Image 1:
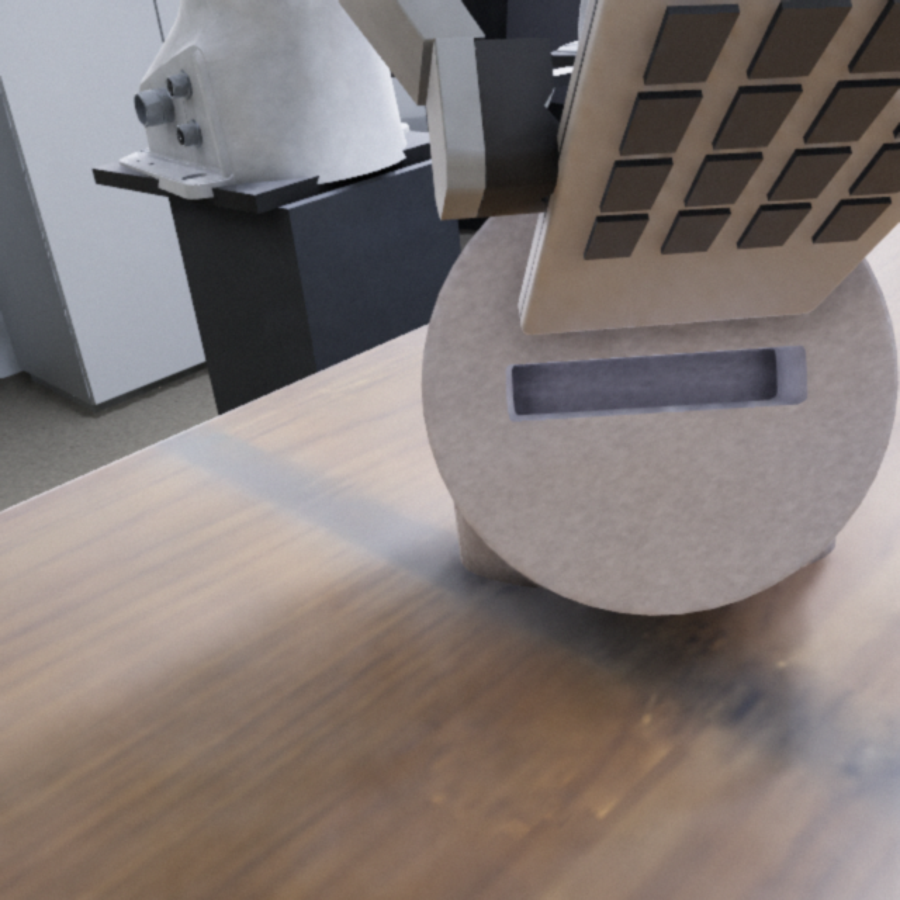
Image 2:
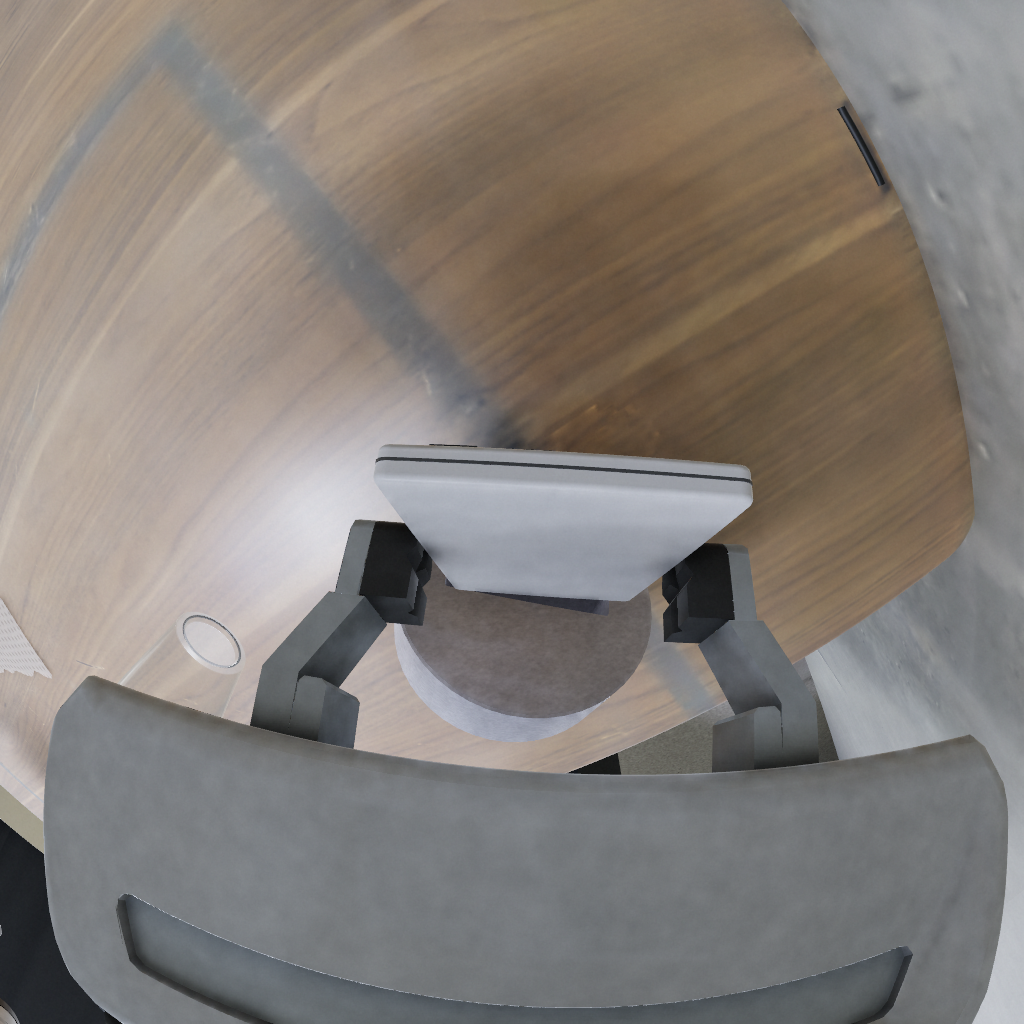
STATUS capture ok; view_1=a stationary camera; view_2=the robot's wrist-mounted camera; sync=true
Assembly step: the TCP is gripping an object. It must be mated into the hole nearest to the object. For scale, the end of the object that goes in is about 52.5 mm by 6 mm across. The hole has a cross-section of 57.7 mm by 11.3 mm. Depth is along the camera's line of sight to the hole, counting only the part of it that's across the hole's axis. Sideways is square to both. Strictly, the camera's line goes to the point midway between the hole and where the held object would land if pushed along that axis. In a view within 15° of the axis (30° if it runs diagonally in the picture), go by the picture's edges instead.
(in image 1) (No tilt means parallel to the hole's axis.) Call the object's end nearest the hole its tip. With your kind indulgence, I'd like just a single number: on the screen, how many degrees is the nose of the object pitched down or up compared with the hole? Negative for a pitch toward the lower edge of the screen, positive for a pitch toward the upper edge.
-21°
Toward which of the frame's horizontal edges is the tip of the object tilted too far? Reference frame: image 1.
Toward the bottom edge
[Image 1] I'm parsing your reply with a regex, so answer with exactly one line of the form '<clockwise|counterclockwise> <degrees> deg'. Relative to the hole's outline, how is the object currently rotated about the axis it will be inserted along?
counterclockwise 3 deg
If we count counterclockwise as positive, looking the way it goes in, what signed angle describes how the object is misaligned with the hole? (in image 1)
3°
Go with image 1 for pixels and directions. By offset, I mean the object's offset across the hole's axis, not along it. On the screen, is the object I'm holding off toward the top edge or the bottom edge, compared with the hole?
top
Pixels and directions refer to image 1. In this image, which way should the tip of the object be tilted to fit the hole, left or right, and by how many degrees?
Right, 8 degrees
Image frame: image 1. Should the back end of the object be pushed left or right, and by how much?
Left, 8°
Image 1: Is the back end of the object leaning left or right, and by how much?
Right, 8°
